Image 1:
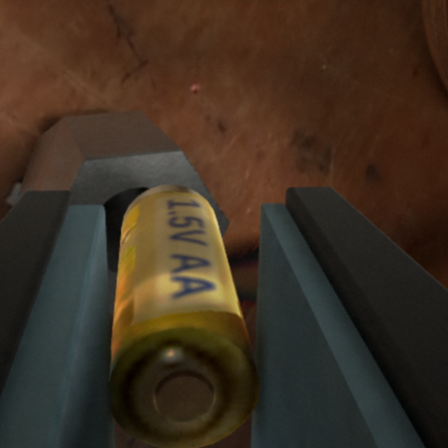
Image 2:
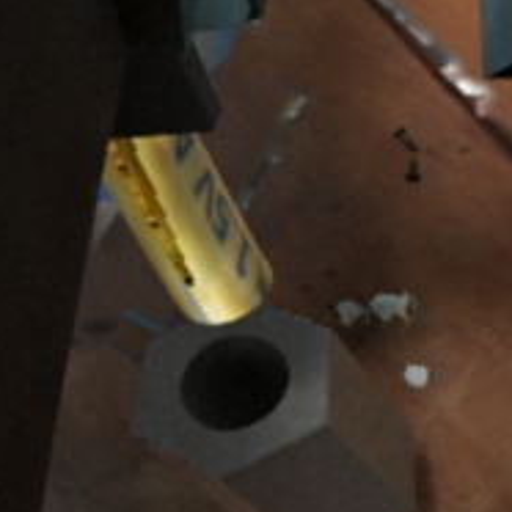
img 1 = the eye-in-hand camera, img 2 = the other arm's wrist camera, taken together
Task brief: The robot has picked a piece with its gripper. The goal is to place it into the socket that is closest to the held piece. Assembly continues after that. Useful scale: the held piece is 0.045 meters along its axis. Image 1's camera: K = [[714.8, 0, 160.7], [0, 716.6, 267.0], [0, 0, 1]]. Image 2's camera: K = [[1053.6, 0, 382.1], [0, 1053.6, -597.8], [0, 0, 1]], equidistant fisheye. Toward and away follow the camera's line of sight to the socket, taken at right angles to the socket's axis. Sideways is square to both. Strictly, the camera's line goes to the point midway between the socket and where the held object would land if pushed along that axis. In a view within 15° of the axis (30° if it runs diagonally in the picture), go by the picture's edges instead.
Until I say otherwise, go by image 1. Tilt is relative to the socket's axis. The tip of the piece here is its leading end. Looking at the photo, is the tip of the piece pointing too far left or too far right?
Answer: It's pointing too far right.
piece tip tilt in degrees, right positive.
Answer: 10.1
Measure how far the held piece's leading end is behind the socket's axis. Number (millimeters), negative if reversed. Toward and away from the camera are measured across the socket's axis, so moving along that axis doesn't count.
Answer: -10
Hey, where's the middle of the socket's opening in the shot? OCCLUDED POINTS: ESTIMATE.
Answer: (139, 235)
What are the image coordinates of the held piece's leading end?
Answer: (169, 229)
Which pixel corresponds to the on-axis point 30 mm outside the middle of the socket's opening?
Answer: (175, 299)
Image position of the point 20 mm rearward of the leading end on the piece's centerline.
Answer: (174, 284)
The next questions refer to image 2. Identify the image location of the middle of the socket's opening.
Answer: (230, 382)
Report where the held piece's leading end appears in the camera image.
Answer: (223, 290)
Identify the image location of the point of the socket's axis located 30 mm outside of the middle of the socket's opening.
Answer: (145, 288)
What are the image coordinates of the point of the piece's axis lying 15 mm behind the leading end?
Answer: (180, 216)
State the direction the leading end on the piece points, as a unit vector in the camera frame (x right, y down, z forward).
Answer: [0.31, 0.95, -0.03]
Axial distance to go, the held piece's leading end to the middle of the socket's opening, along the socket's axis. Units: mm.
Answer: 28 mm
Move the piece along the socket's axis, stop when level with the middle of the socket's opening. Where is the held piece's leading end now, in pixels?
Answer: (297, 378)
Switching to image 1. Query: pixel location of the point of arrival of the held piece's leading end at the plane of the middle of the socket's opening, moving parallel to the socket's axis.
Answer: (136, 180)
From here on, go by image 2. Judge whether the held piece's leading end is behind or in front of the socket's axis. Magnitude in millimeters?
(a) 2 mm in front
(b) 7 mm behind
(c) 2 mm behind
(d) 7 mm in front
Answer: d
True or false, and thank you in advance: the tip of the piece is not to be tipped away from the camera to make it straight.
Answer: False
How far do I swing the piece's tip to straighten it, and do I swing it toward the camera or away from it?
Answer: 9.0°, away from the camera
